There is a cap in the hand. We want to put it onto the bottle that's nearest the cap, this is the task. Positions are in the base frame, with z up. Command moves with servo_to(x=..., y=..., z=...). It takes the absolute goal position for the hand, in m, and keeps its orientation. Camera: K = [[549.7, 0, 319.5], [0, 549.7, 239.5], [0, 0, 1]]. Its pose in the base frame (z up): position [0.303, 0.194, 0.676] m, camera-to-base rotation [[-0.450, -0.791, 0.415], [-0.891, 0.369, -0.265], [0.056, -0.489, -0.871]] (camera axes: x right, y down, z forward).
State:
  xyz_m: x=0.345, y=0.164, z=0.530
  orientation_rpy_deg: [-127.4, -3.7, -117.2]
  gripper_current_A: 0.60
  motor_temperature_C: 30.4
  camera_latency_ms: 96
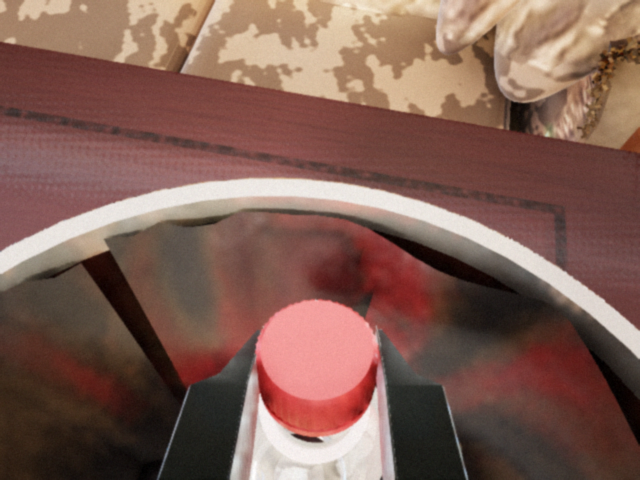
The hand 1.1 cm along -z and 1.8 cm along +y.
servo_to(x=0.345, y=0.182, z=0.519)
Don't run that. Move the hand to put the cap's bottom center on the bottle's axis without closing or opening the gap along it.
servo_to(x=0.343, y=0.165, z=0.530)
